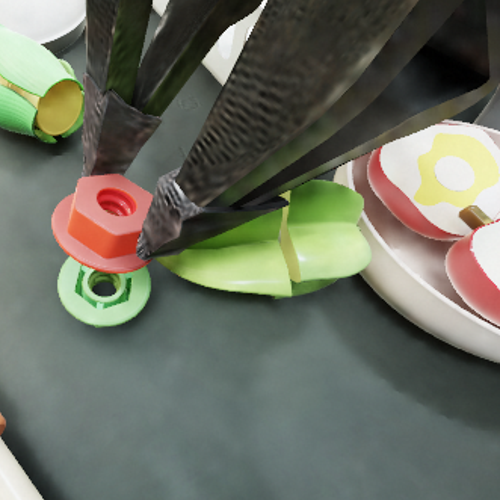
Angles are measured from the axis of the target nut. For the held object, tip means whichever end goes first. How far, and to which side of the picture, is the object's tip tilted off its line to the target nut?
13° to the left
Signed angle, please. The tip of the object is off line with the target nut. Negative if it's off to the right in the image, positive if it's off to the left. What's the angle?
13°
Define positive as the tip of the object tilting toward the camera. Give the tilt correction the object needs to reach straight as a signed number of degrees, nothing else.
-9
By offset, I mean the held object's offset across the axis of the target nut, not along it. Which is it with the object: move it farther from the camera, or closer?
Move it closer to the camera, 3.4 mm.
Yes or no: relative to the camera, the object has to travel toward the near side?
Yes
